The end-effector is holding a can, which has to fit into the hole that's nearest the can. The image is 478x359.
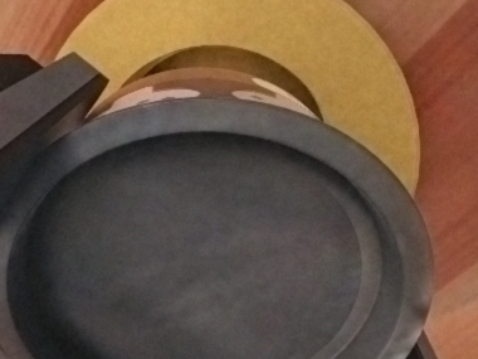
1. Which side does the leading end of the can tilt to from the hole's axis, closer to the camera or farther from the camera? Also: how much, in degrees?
6 degrees closer
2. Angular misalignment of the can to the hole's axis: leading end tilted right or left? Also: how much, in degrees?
12 degrees left
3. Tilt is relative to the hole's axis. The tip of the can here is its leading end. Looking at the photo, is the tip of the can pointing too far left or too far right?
It's pointing too far left.
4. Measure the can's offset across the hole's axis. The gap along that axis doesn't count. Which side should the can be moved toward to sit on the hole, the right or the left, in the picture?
left
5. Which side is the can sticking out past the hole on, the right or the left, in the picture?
right
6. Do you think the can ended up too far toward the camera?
No
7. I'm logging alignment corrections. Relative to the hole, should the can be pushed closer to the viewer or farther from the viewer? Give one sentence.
It should be pushed closer to the viewer.
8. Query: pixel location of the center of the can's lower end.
(198,209)
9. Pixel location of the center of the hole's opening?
(209,172)
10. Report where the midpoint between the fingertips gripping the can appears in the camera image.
(219,210)
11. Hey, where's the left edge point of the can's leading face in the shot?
(59,168)
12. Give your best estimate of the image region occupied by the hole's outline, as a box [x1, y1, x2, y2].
[95, 45, 337, 279]
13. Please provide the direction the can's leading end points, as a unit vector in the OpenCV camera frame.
[0.05, -0.45, 0.89]
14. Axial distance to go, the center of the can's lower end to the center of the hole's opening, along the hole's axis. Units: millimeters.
24.6 mm
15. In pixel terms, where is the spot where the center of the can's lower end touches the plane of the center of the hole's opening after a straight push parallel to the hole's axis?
(211,175)
